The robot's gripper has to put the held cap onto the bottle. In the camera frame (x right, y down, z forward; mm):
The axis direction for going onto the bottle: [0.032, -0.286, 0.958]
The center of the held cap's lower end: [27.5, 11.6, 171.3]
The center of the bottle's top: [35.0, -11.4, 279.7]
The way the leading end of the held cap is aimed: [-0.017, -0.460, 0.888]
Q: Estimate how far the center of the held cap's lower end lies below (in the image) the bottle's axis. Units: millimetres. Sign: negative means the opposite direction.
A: -9
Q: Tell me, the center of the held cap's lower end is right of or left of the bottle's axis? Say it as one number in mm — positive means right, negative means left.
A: -4
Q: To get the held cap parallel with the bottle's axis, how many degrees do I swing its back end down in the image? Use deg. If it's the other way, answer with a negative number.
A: -11
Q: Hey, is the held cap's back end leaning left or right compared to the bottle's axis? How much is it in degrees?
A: Right, 3°
